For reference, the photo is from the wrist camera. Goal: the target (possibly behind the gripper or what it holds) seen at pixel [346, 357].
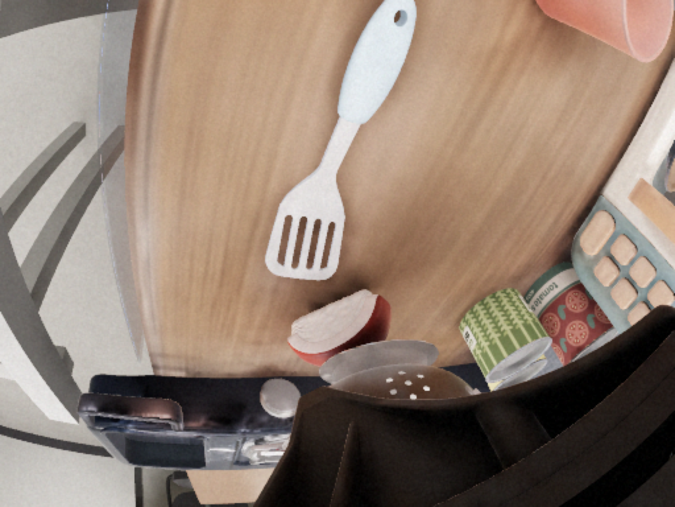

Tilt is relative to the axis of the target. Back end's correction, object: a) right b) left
a
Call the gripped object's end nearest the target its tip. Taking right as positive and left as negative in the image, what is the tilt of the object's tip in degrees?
8.2°
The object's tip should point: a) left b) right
a
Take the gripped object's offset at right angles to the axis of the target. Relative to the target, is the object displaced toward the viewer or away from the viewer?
Toward the viewer
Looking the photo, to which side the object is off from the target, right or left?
Right
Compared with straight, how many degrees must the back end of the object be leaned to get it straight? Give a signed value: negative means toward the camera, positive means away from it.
-3.4°
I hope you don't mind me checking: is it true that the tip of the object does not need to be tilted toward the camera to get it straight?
Yes
